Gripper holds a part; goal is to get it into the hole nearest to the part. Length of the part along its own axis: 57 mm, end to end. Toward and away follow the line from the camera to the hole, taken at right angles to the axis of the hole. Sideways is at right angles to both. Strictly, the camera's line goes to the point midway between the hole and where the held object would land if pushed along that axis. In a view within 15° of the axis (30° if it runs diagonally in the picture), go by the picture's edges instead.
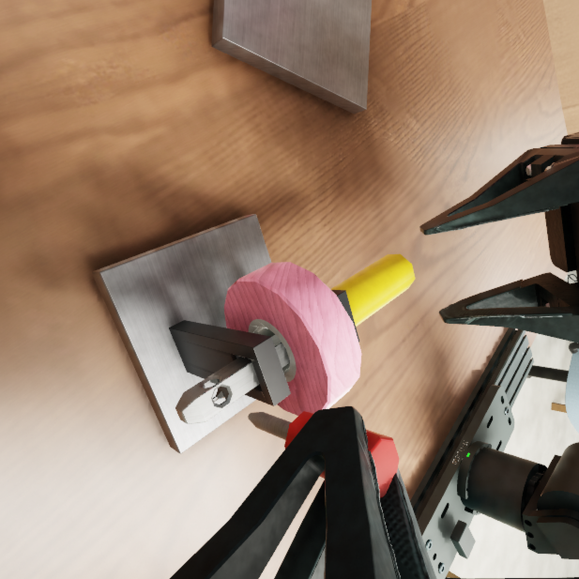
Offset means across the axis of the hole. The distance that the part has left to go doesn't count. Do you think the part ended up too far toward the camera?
Yes

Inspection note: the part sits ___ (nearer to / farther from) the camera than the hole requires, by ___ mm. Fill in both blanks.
Nearer to, 1.8 mm

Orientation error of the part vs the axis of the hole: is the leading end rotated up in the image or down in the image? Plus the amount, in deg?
Down, 2 degrees

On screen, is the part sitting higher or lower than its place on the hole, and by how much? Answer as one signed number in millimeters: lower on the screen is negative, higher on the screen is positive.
-2.4 mm

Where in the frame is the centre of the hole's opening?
(222, 396)

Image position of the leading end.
(250, 416)

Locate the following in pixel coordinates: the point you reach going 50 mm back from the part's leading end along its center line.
(361, 459)

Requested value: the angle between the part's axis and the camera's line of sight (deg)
39 degrees

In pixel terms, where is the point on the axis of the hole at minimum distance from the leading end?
(257, 411)

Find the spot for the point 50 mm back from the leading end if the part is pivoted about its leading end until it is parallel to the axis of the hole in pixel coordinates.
(357, 464)

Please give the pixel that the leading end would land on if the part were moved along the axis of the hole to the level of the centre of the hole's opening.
(215, 400)
